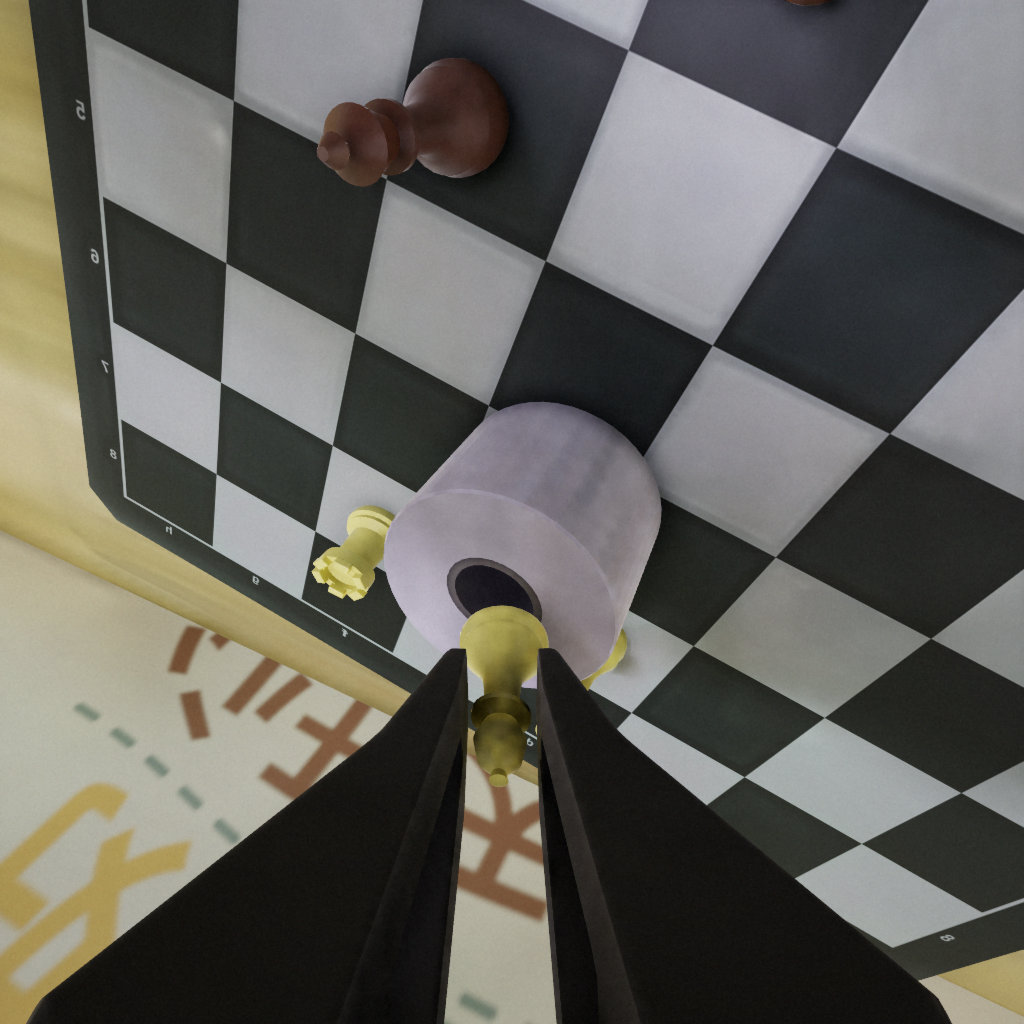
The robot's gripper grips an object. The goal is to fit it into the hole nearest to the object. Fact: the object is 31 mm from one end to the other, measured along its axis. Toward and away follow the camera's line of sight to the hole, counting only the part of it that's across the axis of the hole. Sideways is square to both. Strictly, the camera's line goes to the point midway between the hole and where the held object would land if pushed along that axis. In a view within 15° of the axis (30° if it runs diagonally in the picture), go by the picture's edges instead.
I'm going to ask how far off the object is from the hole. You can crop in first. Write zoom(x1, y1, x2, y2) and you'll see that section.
zoom(240, 520, 640, 920)
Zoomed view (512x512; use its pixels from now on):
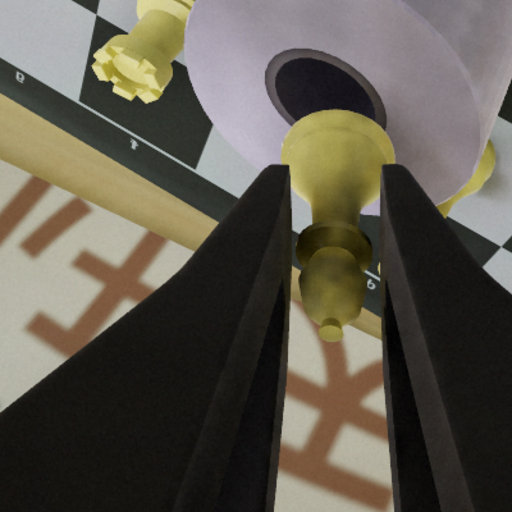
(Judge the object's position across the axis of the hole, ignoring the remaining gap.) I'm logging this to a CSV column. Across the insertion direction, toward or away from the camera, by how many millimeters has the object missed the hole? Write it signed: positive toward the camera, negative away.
3
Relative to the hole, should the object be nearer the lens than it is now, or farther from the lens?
Farther
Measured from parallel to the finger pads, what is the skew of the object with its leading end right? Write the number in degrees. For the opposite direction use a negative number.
0
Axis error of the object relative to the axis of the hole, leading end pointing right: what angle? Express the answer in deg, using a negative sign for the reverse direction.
-18
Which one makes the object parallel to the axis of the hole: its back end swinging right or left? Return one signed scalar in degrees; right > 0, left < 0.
-18
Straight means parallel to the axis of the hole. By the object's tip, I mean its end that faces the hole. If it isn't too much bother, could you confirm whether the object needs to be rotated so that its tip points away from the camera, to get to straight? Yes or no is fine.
No
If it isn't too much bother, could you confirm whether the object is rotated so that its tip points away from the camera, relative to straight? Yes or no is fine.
Yes
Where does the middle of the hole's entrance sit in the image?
(324, 101)
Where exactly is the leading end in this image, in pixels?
(338, 152)
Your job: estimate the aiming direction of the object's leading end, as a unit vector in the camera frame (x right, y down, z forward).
[-0.01, -0.50, 0.87]
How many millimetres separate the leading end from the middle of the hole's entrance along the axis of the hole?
9 mm
